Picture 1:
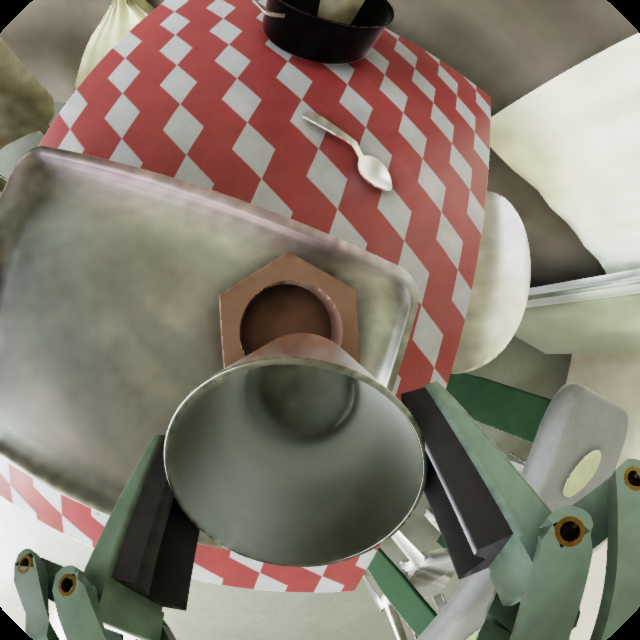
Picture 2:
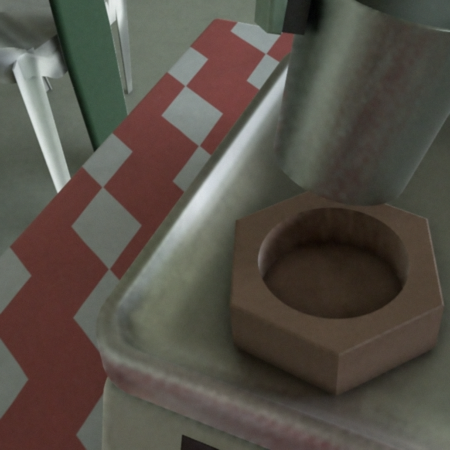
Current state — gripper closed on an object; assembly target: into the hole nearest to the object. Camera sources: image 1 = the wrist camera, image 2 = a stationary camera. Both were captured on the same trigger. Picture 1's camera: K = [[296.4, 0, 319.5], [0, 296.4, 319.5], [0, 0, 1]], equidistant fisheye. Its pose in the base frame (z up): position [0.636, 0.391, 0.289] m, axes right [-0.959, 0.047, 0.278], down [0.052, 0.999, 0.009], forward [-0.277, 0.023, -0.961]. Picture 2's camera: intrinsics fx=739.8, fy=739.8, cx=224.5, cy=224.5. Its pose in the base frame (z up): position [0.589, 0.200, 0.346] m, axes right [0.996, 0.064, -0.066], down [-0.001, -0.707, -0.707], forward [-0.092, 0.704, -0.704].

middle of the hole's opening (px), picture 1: (292, 333)
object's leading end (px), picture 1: (302, 388)
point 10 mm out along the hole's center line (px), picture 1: (296, 334)
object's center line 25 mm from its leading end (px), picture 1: (300, 410)
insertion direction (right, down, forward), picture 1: [-0.28, -0.01, 0.96]
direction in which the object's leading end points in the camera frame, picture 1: [-0.02, -0.12, 0.99]
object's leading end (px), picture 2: (339, 162)
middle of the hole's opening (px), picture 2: (333, 259)
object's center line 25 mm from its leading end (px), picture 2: (359, 109)
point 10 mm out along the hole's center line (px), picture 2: (333, 242)
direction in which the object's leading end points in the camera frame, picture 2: [-0.20, 0.75, 0.63]
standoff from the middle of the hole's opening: 29 mm
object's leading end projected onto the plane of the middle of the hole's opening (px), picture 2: (336, 215)
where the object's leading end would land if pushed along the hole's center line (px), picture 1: (291, 377)
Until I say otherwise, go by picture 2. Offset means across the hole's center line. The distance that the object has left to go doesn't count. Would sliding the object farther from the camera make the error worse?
Yes
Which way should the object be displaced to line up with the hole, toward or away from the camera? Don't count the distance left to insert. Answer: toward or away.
toward
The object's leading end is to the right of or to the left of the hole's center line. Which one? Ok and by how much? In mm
0 mm
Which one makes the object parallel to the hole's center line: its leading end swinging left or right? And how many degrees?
15° right
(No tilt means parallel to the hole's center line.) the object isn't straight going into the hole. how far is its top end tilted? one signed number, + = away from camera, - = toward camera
+7°
